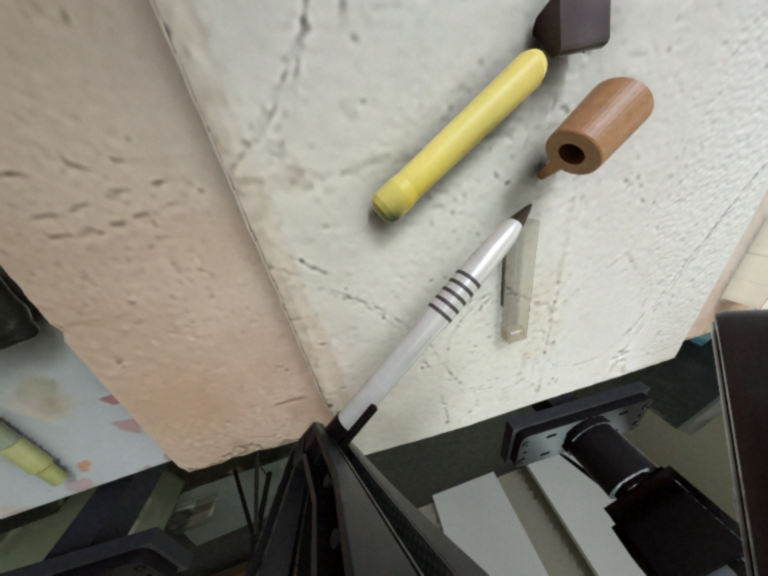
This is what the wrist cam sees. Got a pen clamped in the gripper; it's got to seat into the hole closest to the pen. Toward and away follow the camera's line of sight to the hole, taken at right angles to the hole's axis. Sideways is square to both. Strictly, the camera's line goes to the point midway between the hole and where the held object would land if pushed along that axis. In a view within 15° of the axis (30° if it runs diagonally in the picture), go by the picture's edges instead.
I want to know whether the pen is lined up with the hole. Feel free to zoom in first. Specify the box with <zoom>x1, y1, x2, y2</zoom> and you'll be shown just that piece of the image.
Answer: <zoom>450, 100, 640, 290</zoom>
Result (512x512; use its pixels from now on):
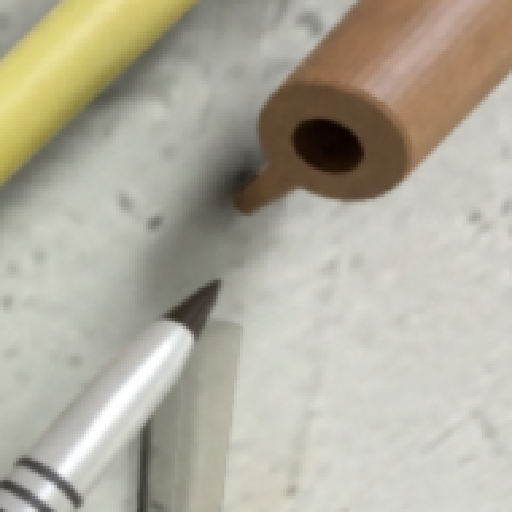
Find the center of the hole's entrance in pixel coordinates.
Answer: [326, 146]
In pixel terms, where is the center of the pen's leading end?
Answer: [219, 280]
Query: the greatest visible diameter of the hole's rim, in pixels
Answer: 75 px
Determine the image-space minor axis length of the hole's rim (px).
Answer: 51 px
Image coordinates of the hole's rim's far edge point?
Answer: [309, 165]
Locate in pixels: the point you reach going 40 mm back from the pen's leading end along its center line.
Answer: [33, 501]
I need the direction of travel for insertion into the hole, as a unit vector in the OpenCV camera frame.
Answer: [0.65, -0.74, -0.20]
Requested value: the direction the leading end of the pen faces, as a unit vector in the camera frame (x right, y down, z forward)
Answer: [0.65, -0.76, 0.00]
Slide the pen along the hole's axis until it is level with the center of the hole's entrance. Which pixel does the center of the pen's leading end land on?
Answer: [352, 142]
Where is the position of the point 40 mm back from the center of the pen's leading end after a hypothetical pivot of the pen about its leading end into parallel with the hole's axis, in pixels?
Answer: [14, 494]
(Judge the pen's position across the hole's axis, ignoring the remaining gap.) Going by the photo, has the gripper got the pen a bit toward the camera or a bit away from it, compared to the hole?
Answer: A bit toward the camera, 3.3 mm.
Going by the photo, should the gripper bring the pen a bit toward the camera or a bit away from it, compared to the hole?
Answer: A bit away from the camera, 3.3 mm.
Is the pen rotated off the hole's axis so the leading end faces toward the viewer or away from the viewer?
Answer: away
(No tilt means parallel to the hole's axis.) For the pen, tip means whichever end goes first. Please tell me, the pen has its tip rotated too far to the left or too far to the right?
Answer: Too far to the left.
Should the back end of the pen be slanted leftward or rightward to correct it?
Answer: It should be slanted leftward.
